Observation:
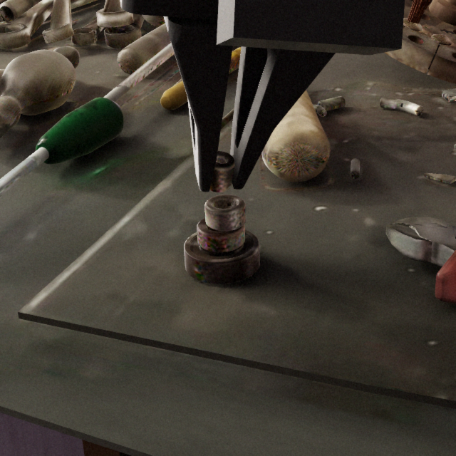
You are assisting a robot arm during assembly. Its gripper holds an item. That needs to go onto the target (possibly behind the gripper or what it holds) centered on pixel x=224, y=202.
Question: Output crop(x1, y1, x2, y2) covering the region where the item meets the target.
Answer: crop(170, 130, 280, 240)
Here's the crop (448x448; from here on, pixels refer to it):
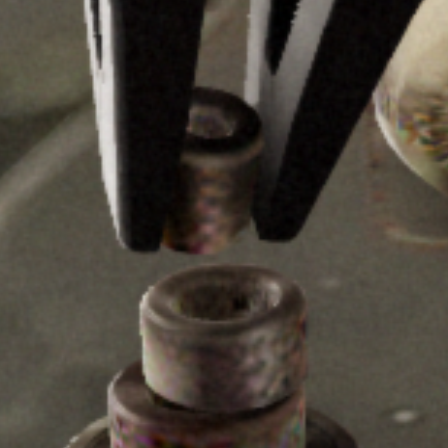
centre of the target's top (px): (223, 294)

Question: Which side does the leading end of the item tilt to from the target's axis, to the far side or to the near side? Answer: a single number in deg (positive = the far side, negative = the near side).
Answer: 13.9
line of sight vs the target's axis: 64.2°
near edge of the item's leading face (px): (189, 259)
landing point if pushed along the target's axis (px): (194, 296)
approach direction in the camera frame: [0.04, 0.89, 0.46]

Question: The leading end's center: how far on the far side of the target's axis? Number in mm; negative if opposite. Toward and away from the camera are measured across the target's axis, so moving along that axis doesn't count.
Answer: -0.1
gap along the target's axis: 7.9 mm
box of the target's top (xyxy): [140, 259, 306, 330]
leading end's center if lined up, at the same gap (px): (219, 220)
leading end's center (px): (190, 221)
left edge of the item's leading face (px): (130, 216)

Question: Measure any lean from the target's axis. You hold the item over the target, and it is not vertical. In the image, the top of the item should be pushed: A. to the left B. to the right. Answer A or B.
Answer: A
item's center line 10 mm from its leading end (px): (204, 138)
